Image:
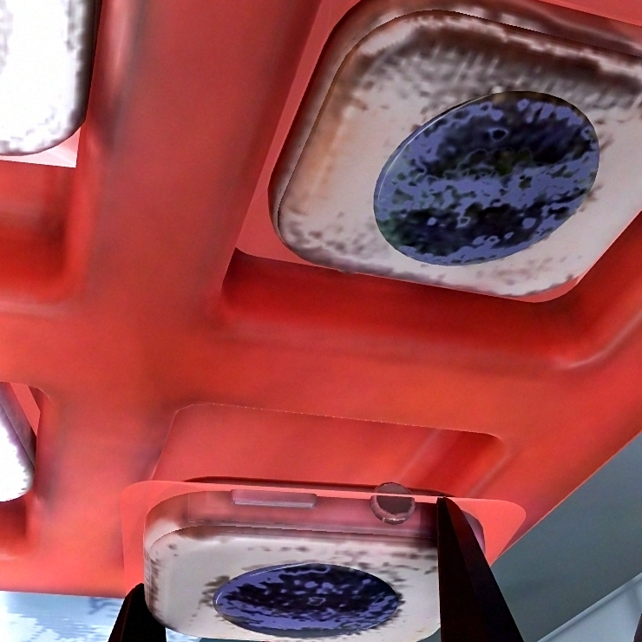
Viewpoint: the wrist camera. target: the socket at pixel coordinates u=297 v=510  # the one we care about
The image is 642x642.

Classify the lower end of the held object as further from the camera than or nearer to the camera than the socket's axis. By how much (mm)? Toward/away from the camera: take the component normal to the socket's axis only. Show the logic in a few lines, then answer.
Leading end at [302, 540], socket at [297, 510]
Gap along the axis ≈ 20.4 mm
Pushed straight in, it lands at [290, 425]
Its miss has a component of 84.4 px nearer to the camera
Scale that way ≈ 2.99 px/mm
Offset = 84.4 / 2.99 = 28.2 mm
Final answer: Nearer, 28.2 mm
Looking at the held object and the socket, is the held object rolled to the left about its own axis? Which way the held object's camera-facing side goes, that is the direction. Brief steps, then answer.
Across its leading end, its midline runs from [149, 532] to [455, 549]
Matched to the socket, that would run from [152, 519] to [445, 561]
So it's rolled about 11° to the left
Final answer: Yes
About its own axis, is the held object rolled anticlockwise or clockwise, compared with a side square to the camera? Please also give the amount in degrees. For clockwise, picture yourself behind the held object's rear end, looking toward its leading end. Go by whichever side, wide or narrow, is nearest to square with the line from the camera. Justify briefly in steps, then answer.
Across its leading end, its midline runs from [149, 532] to [455, 549]
Square to the camera, that would run from [151, 542] to [460, 539]
So it's rolled about 9° clockwise
Final answer: Clockwise, 9 degrees
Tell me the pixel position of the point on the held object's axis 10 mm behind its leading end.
[304, 604]
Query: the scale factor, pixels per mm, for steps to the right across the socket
5.4
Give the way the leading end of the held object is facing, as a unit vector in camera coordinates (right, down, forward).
[0.04, -0.84, 0.55]
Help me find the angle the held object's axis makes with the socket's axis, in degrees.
4 degrees
